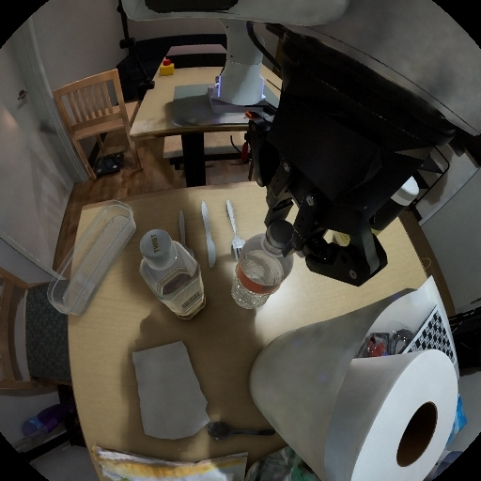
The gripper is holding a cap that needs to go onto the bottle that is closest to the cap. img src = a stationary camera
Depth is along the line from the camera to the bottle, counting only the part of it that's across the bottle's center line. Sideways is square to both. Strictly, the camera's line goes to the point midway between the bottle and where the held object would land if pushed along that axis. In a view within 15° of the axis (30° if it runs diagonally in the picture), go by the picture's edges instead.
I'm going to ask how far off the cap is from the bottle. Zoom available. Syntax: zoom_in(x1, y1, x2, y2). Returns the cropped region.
zoom_in(250, 170, 350, 270)
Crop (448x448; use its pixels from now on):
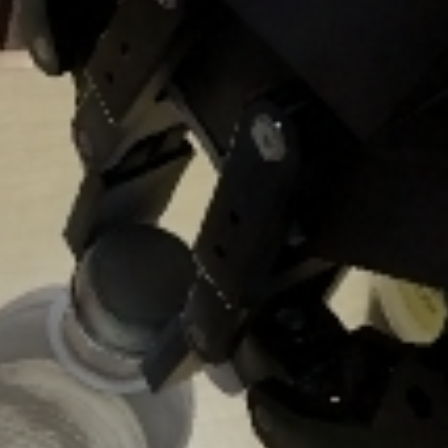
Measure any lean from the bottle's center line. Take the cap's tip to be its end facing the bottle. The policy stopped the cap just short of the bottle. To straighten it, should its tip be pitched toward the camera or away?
Its tip should be pitched toward the camera.
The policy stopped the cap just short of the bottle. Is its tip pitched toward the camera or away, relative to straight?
Its tip is pitched away from the camera.
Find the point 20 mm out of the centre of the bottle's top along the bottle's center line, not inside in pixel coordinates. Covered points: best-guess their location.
[147, 262]
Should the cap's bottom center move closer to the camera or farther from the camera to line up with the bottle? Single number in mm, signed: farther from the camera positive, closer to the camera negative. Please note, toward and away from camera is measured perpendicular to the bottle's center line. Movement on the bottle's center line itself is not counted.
-3
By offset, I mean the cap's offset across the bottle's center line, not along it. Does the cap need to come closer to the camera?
Yes.
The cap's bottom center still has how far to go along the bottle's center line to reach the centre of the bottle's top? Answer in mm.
3 mm
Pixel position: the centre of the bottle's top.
[123, 311]
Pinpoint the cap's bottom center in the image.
[136, 296]
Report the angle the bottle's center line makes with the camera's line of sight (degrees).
34°
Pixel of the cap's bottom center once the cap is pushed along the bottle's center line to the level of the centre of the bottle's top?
[132, 303]
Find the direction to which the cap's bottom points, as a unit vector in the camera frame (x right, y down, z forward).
[-0.03, 0.36, 0.93]
